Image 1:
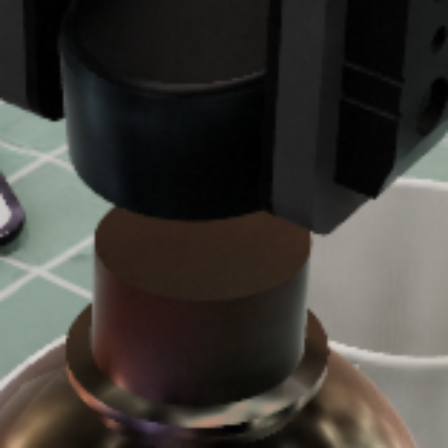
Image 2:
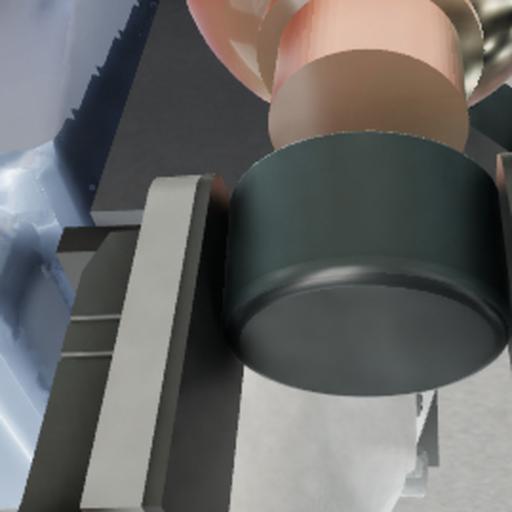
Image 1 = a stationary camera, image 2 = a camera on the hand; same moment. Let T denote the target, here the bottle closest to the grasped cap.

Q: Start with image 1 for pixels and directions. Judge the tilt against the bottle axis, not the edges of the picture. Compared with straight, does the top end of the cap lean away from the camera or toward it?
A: toward

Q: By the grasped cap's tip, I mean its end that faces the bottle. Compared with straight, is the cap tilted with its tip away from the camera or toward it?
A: It's tilted with its tip away from the camera.

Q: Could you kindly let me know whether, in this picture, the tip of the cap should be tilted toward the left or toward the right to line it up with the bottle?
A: The tip should be tilted toward the left.
